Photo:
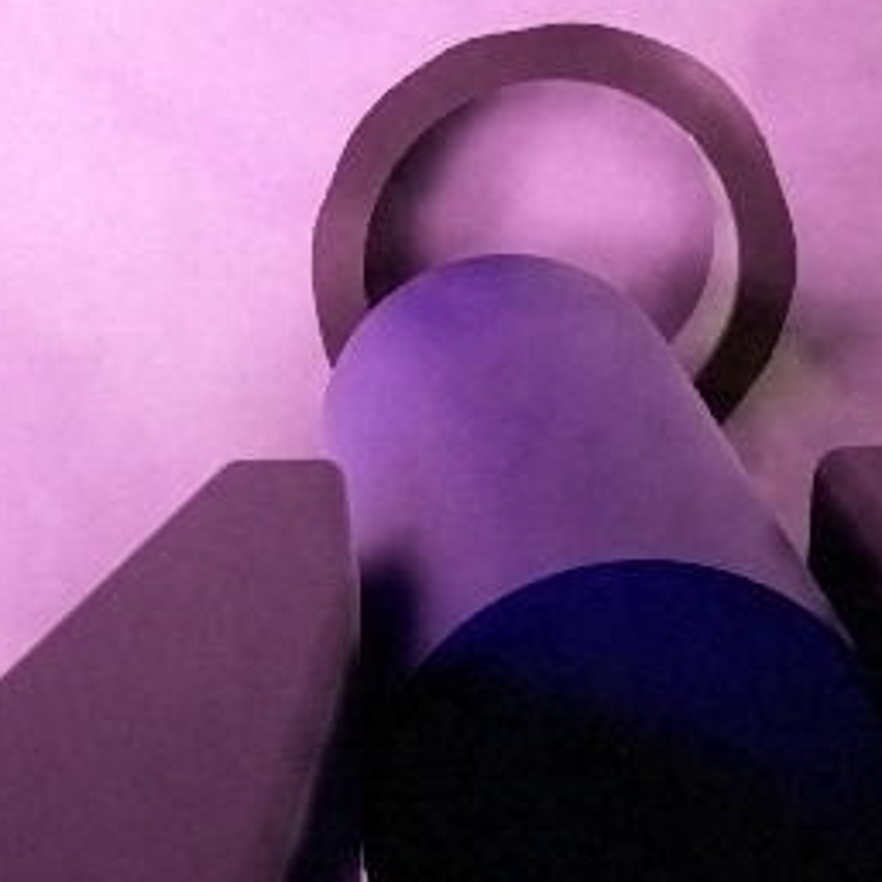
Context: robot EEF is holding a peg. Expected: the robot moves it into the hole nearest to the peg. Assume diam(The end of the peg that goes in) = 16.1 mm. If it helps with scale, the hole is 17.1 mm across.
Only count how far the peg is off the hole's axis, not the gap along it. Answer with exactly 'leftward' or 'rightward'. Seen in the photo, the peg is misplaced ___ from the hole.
leftward

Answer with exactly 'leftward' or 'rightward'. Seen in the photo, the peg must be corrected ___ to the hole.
rightward

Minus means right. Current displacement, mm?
3 mm

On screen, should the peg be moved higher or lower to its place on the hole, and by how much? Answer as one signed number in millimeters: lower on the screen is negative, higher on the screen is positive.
+6 mm

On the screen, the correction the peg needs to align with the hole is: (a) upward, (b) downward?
(a) upward
